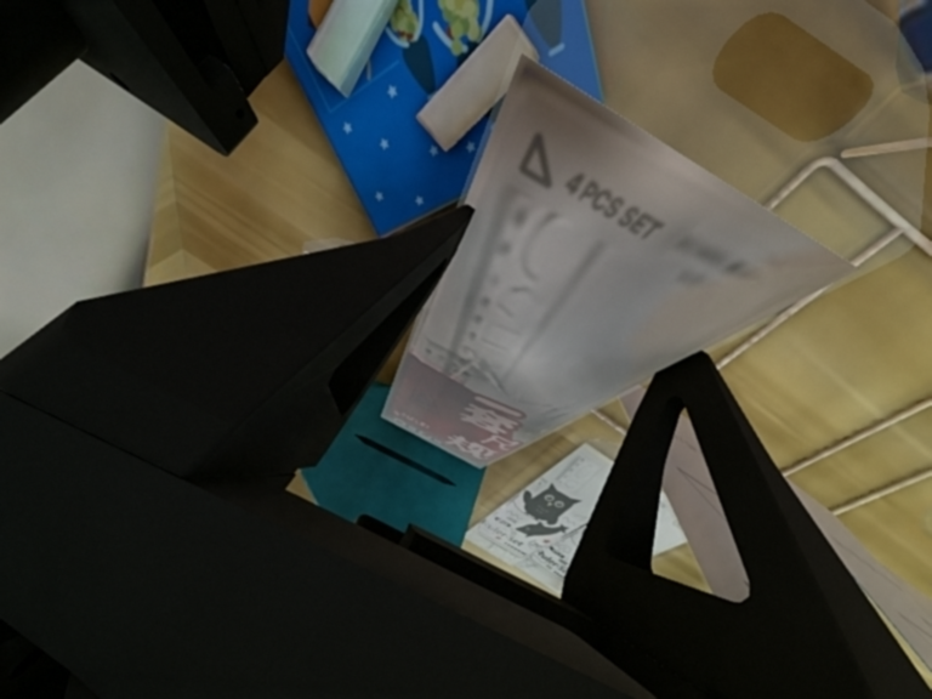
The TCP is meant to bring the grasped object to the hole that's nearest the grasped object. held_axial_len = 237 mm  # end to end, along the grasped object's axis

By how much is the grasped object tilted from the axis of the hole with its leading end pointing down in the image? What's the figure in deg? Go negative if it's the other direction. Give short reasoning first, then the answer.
Leading end at (430, 443)
50 mm back along its center line: (450, 423)
If it were straight, that would be at (451, 419)
The difference has a component of 4.2 px down in the image
At about 1.54 px/mm, that's 4.2 / 1.54 = 2.7 mm
Its tail end leans asin(2.7 / 50) = 3° that way, so its leading end points up in the image
Answer: -3

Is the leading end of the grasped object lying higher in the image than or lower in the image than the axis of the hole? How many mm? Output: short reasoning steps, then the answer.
Leading end at (430, 443), hole at (405, 460)
Gap along the axis ≈ 9.8 mm
Pushed straight in, it lands at (427, 447)
Its miss has a component of 15.9 px up in the image
Scale that way ≈ 1.35 px/mm
Offset = 15.9 / 1.35 = 11.8 mm
Answer: 11.8 mm higher

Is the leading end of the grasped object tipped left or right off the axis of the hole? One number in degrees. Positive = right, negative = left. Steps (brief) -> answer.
Leading end at (430, 443)
50 mm back along its center line: (450, 423)
If it were straight, that would be at (451, 419)
The difference has a component of 1.1 px left
At about 1.56 px/mm, that's 1.1 / 1.56 = 0.7 mm
Its tail end leans asin(0.7 / 50) = 1° that way, so its leading end points right
Answer: +1

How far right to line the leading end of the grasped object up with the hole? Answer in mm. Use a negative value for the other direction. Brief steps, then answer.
Leading end at (430, 443), hole at (405, 460)
Gap along the axis ≈ 9.8 mm
Pushed straight in, it lands at (427, 447)
Its miss has a component of 20.7 px right
Scale that way ≈ 1.32 px/mm
Offset = 20.7 / 1.32 = 15.7 mm
Answer: -15.7
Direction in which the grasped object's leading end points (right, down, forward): [-0.33, 0.49, 0.81]
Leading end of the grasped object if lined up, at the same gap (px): (408, 457)
